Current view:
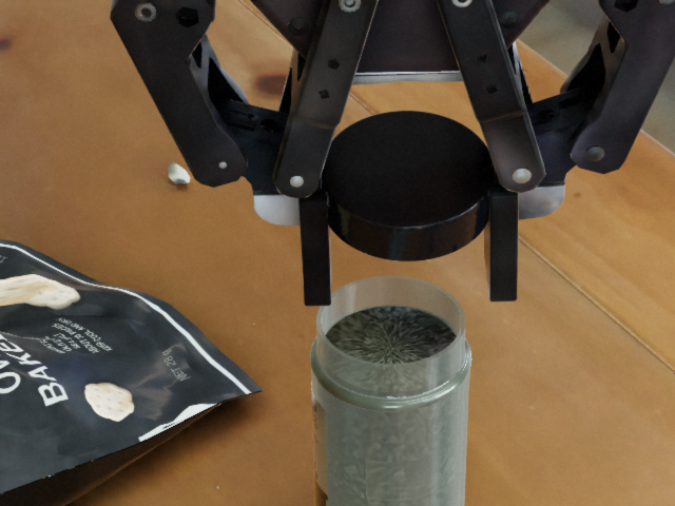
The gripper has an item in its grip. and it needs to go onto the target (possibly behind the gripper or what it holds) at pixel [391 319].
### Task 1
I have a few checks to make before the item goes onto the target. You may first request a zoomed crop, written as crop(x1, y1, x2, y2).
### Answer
crop(220, 70, 610, 460)
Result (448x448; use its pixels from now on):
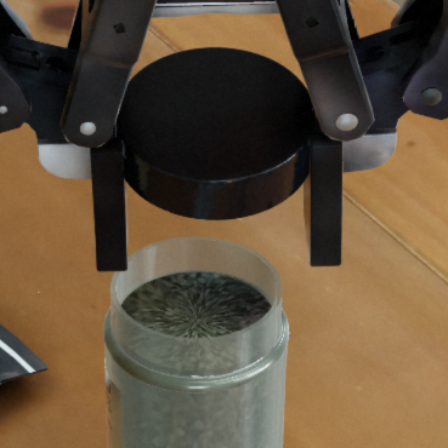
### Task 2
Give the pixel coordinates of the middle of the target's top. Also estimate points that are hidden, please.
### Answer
(196, 287)
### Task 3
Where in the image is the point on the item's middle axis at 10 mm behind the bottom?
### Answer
(215, 118)
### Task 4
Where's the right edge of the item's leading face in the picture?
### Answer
(313, 151)
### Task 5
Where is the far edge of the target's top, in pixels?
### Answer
(197, 236)
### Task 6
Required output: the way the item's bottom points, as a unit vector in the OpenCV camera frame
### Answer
[0.02, 0.71, 0.71]
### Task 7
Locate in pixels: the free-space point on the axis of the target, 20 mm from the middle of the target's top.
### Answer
(196, 217)
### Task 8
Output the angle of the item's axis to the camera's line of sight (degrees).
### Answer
46°
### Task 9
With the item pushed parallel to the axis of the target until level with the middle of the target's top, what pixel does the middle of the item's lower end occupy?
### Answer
(213, 272)
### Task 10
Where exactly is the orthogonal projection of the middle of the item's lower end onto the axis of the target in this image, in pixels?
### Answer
(197, 165)
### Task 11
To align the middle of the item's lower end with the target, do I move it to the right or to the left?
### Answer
left
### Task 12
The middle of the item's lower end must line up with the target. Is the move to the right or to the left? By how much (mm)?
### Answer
left, 4 mm
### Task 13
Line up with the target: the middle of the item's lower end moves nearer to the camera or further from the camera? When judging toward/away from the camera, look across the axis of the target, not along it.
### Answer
nearer
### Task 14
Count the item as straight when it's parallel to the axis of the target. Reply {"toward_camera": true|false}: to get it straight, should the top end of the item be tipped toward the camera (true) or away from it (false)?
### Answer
{"toward_camera": false}
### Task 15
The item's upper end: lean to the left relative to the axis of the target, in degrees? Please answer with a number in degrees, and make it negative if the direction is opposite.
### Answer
0
